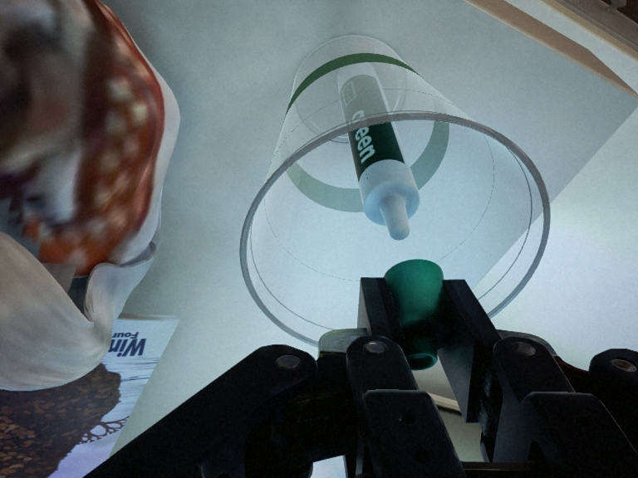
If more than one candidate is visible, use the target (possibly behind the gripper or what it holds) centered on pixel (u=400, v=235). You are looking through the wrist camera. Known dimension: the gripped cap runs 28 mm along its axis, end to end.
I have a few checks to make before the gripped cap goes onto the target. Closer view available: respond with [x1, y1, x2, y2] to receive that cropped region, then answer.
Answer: [350, 180, 540, 370]
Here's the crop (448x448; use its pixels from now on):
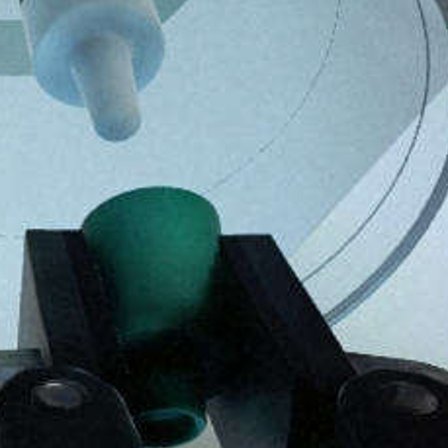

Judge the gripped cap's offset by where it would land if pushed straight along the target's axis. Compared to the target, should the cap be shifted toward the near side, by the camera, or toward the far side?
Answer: Toward the near side, 7.9 mm.

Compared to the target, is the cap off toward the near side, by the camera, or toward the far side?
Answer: Toward the far side, 7.9 mm.

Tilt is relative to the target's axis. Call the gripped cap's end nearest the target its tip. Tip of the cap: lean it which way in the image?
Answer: Left

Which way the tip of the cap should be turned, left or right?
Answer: It should be turned to the left.

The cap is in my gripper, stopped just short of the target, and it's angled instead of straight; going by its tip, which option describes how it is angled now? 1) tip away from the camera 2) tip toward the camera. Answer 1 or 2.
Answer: 2

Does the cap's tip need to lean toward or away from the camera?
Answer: It needs to lean away from the camera.

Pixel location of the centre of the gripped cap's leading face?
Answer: (147, 226)

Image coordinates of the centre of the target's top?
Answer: (120, 131)

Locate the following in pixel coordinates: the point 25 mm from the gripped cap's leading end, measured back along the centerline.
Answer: (159, 408)

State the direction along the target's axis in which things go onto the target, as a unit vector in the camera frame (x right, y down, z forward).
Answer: [-0.08, -0.63, 0.77]

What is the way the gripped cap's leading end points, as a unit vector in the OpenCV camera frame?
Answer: [0.04, -0.77, 0.63]

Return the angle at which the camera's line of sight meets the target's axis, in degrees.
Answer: 41°

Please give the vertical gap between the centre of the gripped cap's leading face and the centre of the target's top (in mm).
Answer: 9.3 mm
